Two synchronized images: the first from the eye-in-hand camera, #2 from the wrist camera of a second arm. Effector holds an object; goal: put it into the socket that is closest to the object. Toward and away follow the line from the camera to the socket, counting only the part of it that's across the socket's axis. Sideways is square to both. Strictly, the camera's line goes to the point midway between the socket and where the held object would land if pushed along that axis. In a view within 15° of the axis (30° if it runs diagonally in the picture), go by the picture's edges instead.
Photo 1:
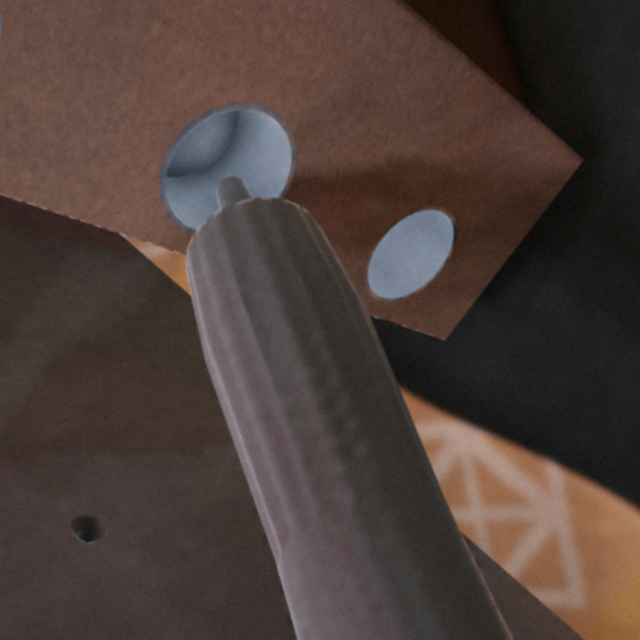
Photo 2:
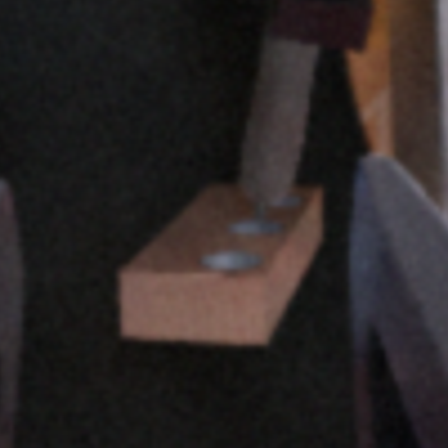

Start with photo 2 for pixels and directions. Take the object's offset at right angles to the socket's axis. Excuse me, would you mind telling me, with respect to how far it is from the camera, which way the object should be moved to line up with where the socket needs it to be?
Farther from the camera
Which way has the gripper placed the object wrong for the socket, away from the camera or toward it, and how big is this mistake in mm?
Toward the camera, 2.1 mm.
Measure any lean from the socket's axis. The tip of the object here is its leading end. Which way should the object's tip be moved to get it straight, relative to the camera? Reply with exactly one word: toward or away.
toward
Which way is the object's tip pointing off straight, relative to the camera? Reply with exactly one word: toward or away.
away
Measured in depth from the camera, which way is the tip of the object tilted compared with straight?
Away from the camera
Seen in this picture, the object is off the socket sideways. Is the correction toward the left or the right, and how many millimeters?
Toward the left, 1.5 mm
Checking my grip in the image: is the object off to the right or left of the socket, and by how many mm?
Right, 1.5 mm
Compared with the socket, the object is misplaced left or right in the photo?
Right
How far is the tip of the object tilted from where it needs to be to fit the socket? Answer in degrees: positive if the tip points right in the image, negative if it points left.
-11°
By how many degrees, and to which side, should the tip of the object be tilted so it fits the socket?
11° to the right
